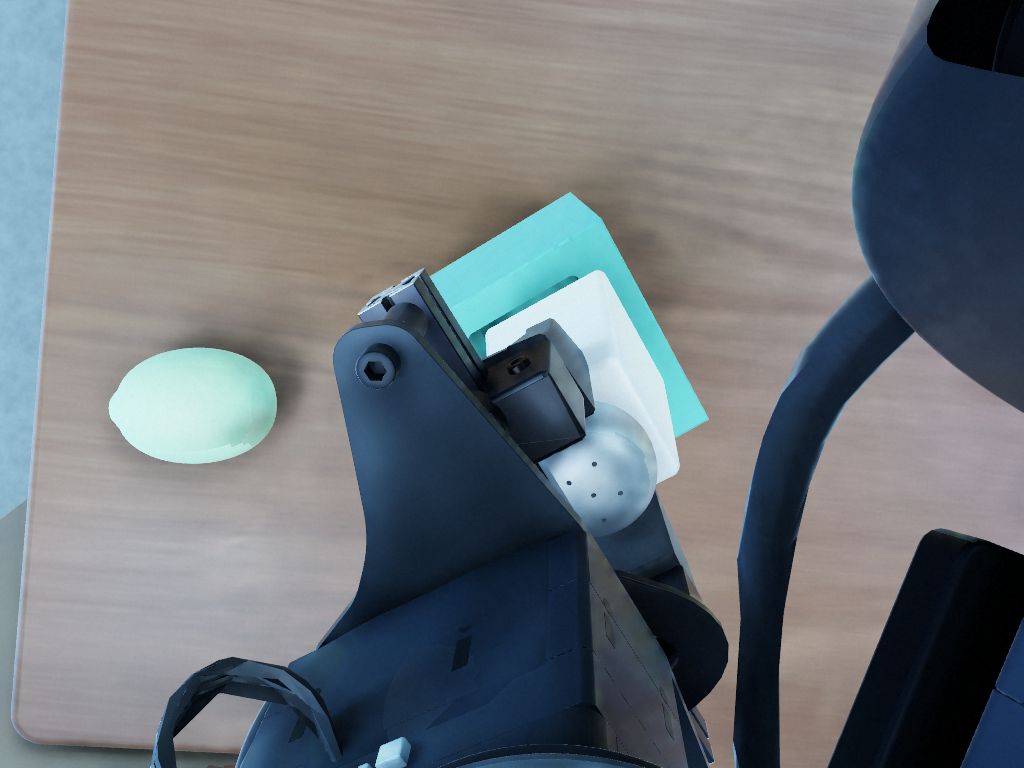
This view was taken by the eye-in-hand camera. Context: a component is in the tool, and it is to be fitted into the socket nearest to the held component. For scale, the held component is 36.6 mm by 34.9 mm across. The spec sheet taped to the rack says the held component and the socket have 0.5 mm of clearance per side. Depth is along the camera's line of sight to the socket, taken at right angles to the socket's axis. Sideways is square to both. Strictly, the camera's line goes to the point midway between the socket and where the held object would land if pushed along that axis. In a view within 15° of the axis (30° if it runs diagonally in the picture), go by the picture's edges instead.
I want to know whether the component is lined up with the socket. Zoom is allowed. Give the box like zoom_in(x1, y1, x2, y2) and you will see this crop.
zoom_in(270, 150, 750, 630)
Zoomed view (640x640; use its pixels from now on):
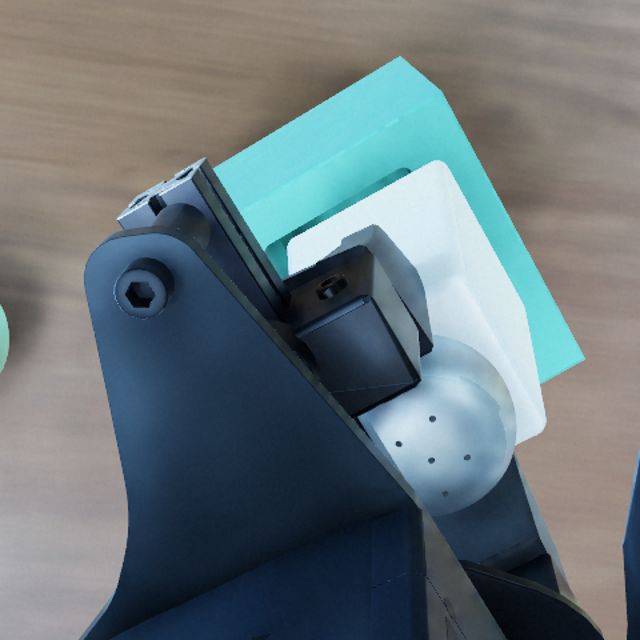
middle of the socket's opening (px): x=376, y=279
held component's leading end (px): x=406, y=276
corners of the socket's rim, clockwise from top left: x=259, y=250, x=407, y=163, x=489, y=307, x=347, y=387
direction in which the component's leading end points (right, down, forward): [0.03, -0.36, 0.93]
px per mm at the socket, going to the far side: 4.4
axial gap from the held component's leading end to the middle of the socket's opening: 17.8 mm
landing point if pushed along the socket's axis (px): x=394, y=250
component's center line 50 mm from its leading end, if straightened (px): x=455, y=380

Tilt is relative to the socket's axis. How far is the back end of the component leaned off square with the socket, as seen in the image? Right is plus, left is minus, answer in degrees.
-6°

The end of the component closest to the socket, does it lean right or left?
It leans right.

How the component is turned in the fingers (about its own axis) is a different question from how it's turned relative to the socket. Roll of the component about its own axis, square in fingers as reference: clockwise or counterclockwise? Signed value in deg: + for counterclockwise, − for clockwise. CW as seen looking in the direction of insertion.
0

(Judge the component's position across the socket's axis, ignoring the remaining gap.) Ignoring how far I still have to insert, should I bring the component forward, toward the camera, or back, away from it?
I should bring it back.

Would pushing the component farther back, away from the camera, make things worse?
No

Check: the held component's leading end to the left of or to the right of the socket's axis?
right

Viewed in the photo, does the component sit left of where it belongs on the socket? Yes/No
No
